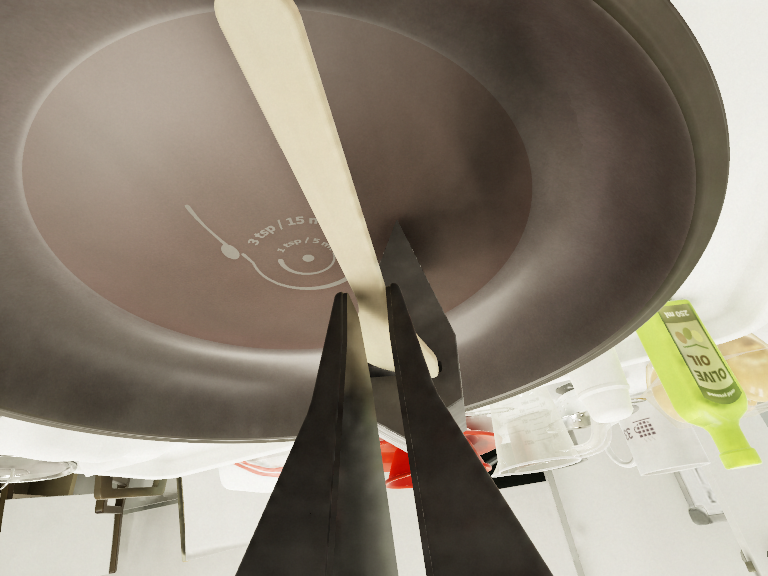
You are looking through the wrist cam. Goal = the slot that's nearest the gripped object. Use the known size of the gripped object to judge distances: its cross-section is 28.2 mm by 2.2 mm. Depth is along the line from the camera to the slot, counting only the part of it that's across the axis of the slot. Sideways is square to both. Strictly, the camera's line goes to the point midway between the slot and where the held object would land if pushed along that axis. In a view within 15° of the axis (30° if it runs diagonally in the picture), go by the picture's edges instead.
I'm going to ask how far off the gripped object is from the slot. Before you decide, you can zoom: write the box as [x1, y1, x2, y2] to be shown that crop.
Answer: [250, 180, 510, 440]
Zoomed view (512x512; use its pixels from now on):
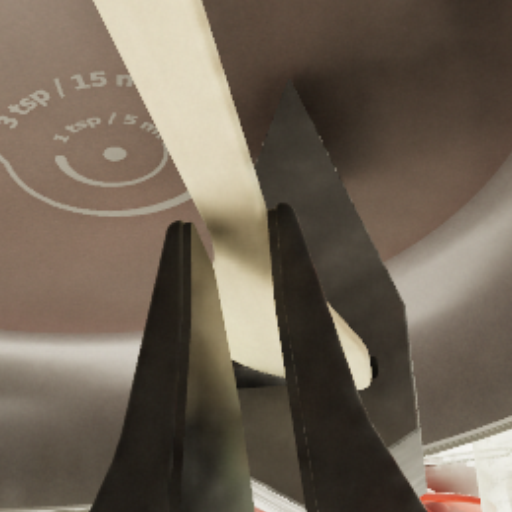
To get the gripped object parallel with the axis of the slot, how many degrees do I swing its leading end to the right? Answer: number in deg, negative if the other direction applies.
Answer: 1
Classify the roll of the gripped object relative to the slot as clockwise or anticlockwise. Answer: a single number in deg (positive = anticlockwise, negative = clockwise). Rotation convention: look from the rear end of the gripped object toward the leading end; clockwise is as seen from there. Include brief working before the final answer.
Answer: Across its leading end, its midline runs from (249, 364) to (351, 388)
Matched to the slot, that would run from (247, 379) to (352, 372)
So it's rolled about 17° clockwise
=> -17
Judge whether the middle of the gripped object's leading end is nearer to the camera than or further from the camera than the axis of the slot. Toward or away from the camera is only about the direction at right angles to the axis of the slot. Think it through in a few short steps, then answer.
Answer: Leading end at (299, 375), slot at (298, 373)
Gap along the axis ≈ 3.6 mm
Pushed straight in, it lands at (302, 382)
Its miss has a component of 9.9 px nearer to the camera
Scale that way ≈ 4.94 px/mm
Offset = 9.9 / 4.94 = 2.0 mm
=> nearer
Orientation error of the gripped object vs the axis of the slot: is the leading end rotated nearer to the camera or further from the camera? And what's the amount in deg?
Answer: further, 2°
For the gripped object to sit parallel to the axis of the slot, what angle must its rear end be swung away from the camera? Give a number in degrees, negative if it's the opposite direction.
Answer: 2
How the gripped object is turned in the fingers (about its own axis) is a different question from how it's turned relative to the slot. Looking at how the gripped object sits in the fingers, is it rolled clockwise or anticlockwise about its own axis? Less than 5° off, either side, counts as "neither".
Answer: clockwise
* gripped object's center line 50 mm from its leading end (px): (252, 260)
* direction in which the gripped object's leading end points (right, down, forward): [0.16, 0.48, 0.86]
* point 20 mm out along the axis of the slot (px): (280, 333)
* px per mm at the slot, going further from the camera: 4.9
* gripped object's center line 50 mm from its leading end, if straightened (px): (240, 251)
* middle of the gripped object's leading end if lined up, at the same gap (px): (295, 366)
